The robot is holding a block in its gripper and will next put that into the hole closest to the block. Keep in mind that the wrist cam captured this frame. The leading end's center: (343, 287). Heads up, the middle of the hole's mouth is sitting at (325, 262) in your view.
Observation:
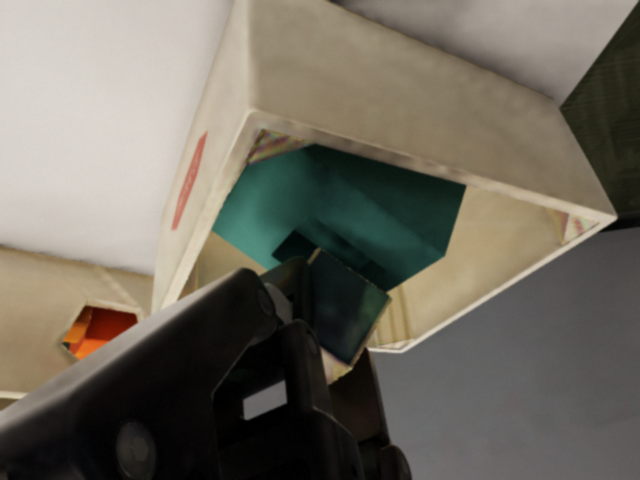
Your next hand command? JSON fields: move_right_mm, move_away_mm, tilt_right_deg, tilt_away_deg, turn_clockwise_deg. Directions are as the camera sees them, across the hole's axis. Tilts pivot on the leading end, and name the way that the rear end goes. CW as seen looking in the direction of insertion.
{"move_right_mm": -9.5, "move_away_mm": -1.7, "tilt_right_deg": 7, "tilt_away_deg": -8, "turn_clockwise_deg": 11}
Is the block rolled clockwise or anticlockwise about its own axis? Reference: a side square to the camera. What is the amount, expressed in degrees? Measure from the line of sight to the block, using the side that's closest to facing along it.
Clockwise, 2 degrees
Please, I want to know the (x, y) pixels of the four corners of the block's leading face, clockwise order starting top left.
(318, 245), (394, 297), (364, 324), (300, 279)
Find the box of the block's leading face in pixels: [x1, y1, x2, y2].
[300, 245, 394, 324]
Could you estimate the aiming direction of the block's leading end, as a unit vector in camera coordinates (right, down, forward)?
[0.52, -0.69, 0.50]
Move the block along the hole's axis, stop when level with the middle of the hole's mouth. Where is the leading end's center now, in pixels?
(348, 277)
